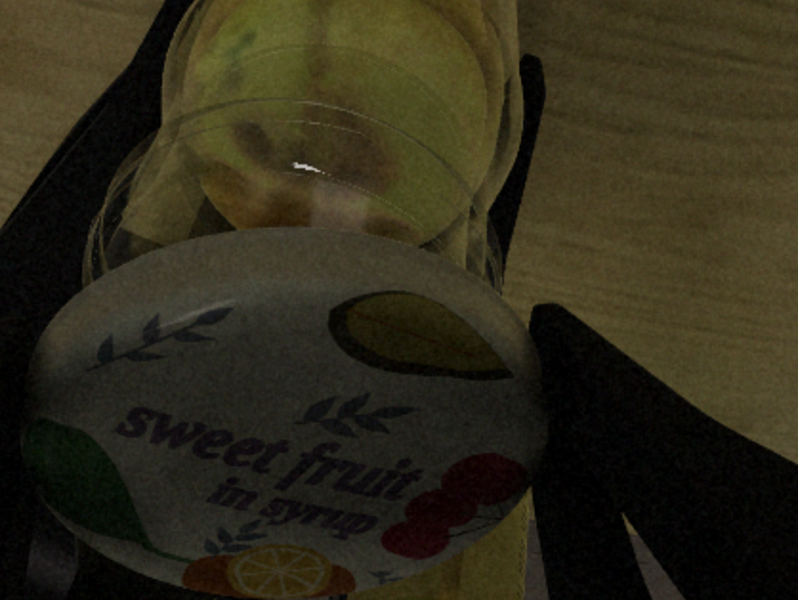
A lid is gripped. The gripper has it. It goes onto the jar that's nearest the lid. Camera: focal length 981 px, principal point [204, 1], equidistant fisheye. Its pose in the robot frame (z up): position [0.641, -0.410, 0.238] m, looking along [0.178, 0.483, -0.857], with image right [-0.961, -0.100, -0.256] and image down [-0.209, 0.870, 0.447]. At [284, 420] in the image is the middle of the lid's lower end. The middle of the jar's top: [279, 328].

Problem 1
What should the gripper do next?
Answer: Swing the lid's rear end 12 degrees to the left and 3 degrees further from the camera, pivoting on its leading end. Shift the lid 3.5 mm to the left and 1.0 mm further from the camera. Then slide it straight on.
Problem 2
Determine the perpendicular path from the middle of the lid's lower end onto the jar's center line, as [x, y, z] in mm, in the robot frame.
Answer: [3.5, 0.9, 0.0]
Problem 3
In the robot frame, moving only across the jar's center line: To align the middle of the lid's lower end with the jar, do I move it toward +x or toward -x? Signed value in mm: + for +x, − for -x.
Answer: 3.5
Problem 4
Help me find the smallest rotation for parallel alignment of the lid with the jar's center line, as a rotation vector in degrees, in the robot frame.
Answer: [-3, 12, 0]
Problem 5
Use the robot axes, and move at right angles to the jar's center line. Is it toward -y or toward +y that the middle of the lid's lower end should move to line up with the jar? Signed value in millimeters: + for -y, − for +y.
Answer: -0.9
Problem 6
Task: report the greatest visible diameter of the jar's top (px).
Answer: 419 px
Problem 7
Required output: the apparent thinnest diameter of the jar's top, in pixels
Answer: 287 px
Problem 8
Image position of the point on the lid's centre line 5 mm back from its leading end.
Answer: [284, 453]
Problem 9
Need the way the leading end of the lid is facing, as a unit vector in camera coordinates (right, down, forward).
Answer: [0.05, -0.44, 0.90]
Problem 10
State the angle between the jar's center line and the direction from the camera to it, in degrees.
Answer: 47 degrees
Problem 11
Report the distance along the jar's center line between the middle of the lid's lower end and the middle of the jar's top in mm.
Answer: 15.0 mm
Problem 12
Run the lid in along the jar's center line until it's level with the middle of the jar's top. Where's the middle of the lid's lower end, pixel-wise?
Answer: [307, 330]
